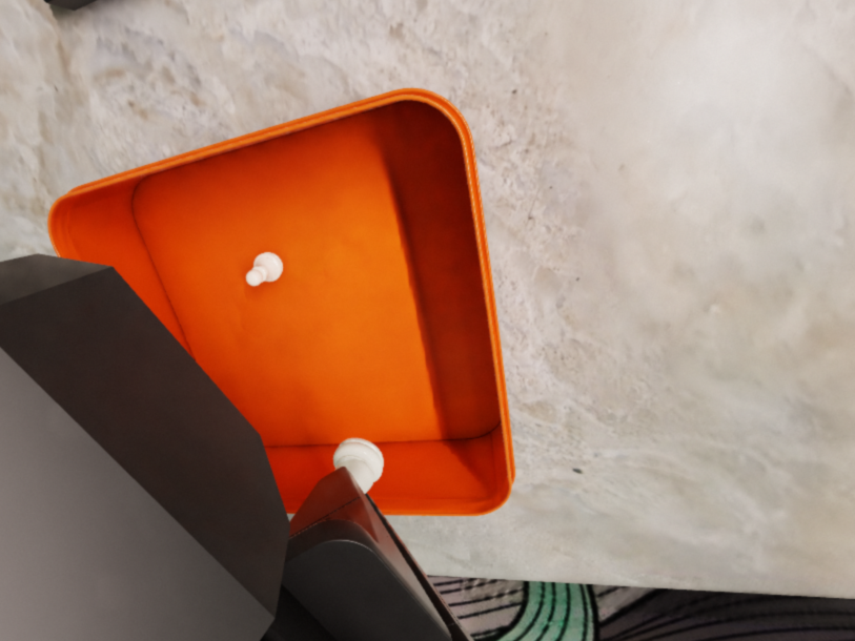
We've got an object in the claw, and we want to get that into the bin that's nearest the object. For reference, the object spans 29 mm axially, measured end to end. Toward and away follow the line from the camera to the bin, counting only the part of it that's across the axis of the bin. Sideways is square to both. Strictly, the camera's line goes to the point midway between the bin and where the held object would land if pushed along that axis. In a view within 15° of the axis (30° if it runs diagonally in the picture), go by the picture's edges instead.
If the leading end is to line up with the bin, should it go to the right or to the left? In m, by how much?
0.0448 m left
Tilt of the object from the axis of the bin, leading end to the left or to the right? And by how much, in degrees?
2° right
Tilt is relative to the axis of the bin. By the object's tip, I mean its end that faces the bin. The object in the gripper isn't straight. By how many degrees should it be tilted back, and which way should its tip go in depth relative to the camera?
5°, tip away from the camera
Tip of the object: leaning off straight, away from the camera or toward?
Toward
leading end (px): (360, 455)
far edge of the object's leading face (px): (352, 468)
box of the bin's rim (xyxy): [32, 81, 514, 516]
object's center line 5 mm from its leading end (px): (357, 465)
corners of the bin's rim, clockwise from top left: (32, 206), (456, 81), (514, 516), (189, 510)
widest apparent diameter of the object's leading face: 49 px
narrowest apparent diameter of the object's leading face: 33 px
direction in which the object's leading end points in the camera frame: [0.30, -0.47, 0.83]
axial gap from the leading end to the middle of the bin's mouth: 0.0329 m
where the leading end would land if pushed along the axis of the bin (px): (376, 401)
